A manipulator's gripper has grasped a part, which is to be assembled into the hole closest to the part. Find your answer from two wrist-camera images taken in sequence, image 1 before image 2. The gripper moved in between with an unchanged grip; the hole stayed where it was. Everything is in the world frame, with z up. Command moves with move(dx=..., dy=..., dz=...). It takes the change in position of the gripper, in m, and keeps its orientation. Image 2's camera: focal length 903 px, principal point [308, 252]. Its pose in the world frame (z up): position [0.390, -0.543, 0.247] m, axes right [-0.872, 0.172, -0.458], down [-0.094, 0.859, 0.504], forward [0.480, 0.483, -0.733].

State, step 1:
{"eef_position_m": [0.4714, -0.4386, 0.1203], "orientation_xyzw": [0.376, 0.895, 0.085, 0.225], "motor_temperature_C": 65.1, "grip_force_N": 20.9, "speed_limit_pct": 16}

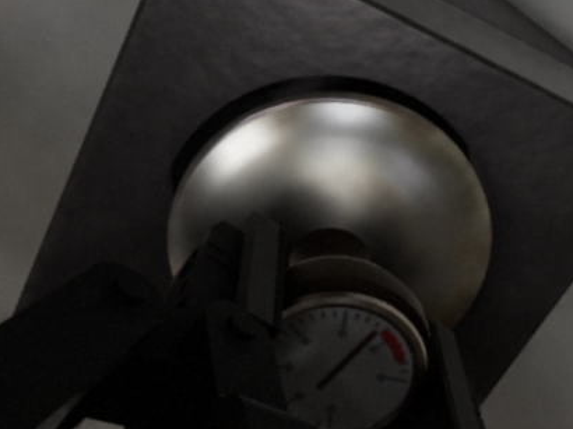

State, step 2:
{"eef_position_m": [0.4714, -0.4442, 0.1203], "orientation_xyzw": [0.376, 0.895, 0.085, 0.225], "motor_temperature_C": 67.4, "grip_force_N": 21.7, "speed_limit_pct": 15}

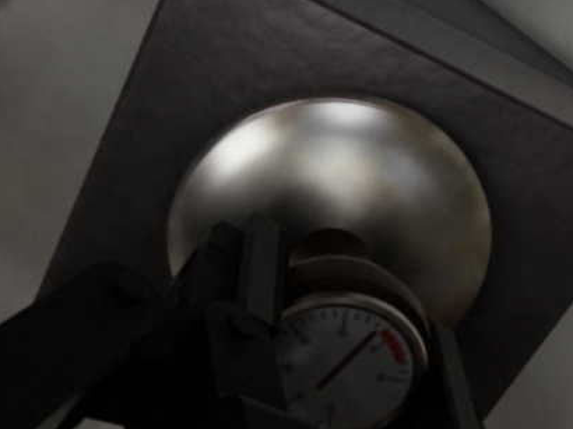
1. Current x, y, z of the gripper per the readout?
[0.4714, -0.4442, 0.1203]
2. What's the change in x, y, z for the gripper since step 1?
[0.0000, -0.0056, 0.0000]
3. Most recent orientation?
[0.376, 0.895, 0.085, 0.225]
